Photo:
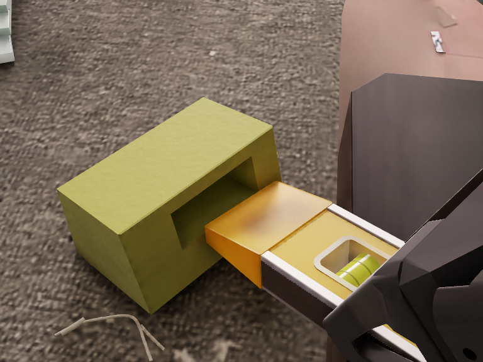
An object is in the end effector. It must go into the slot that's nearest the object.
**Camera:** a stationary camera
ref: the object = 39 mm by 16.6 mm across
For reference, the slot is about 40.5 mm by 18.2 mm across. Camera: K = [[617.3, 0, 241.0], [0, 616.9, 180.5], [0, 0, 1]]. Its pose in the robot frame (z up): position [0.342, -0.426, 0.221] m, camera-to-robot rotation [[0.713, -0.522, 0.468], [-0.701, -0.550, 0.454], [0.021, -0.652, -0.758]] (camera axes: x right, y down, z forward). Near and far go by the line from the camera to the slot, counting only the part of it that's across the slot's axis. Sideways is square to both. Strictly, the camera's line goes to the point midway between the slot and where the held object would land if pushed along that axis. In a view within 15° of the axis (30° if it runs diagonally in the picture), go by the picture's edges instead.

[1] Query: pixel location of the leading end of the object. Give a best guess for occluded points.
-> (241, 209)

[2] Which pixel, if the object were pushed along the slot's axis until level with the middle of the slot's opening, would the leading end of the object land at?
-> (240, 209)

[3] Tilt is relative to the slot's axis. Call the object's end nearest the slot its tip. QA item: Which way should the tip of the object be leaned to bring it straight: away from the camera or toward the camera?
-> The tip should be leaned 2.9° away from the camera.

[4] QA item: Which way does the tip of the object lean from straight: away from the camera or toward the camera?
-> The tip leans 2.9° toward the camera.

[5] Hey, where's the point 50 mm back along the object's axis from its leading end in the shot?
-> (341, 271)

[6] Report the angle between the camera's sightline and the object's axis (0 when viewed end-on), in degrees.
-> 54.2°

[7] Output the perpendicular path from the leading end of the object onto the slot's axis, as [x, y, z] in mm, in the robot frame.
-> [-9.8, 2.9, 10.2]

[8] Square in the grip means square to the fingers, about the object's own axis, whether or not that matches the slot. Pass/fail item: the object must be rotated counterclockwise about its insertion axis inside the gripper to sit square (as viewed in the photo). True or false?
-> True

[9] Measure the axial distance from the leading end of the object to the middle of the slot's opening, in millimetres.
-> 0.6 mm

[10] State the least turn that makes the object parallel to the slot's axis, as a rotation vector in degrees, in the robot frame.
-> [-3, 0, 0]

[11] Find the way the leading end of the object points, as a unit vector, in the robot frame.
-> [0.00, 0.98, -0.21]

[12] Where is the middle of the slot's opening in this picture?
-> (217, 202)

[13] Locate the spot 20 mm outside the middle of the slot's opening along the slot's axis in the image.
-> (254, 223)

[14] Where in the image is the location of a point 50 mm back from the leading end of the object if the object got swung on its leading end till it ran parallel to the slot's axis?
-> (341, 265)

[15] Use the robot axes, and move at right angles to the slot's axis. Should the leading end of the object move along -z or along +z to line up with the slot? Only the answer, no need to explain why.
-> +z

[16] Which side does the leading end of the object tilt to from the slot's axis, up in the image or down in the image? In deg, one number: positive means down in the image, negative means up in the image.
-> -2.0

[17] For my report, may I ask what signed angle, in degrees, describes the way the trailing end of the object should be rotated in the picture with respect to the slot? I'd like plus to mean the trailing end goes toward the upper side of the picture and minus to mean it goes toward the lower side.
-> +2.0°

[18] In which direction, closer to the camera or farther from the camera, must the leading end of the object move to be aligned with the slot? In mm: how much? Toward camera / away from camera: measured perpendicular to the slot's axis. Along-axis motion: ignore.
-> Closer, 14.2 mm

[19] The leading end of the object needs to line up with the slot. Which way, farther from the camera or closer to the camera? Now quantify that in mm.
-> Closer, 14.2 mm

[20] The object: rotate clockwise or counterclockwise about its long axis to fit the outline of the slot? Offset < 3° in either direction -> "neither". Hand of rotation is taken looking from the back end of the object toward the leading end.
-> Counterclockwise

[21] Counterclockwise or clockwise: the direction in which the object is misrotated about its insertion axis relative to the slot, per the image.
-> clockwise

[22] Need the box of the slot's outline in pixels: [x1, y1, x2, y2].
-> [170, 155, 258, 250]

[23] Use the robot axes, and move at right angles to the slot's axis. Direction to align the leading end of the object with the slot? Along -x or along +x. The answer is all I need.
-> -x
